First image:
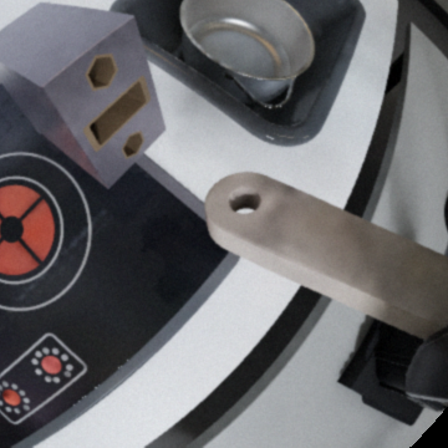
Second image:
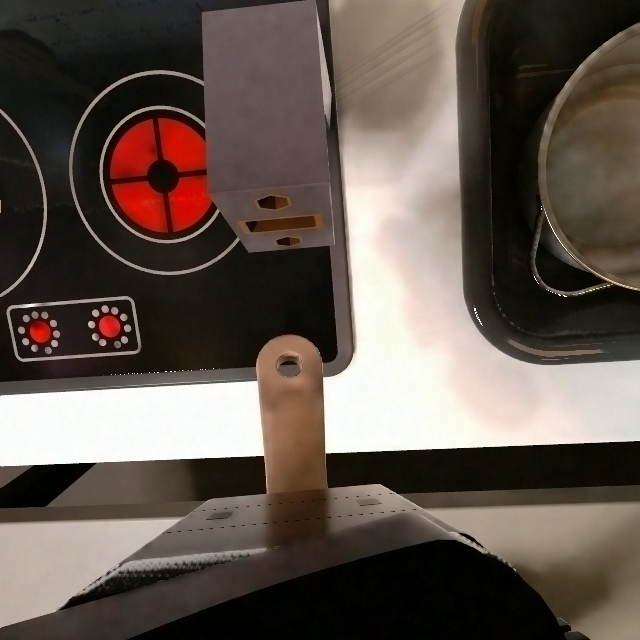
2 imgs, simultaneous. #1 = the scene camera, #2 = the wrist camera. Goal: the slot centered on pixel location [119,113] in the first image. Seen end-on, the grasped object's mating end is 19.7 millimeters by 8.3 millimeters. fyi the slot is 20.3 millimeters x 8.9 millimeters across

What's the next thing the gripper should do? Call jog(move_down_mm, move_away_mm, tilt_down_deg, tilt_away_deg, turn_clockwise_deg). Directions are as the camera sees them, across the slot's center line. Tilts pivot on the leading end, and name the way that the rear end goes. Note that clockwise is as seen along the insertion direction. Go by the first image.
jog(-6.3, -10.1, 7, 12, -9)
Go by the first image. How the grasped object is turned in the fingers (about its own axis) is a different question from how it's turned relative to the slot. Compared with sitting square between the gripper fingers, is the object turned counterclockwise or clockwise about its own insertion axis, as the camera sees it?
Clockwise
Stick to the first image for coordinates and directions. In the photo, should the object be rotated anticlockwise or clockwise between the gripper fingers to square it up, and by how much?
It should be rotated 3° anticlockwise between the fingers.
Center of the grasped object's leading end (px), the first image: (213, 196)
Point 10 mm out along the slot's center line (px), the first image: (145, 127)
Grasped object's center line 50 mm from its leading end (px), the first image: (395, 279)
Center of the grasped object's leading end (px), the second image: (287, 338)
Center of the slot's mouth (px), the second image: (281, 224)
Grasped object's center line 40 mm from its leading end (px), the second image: (295, 473)
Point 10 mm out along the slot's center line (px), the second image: (283, 256)
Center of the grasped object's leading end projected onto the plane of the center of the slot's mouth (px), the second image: (281, 238)
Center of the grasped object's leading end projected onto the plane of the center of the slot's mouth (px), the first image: (126, 141)
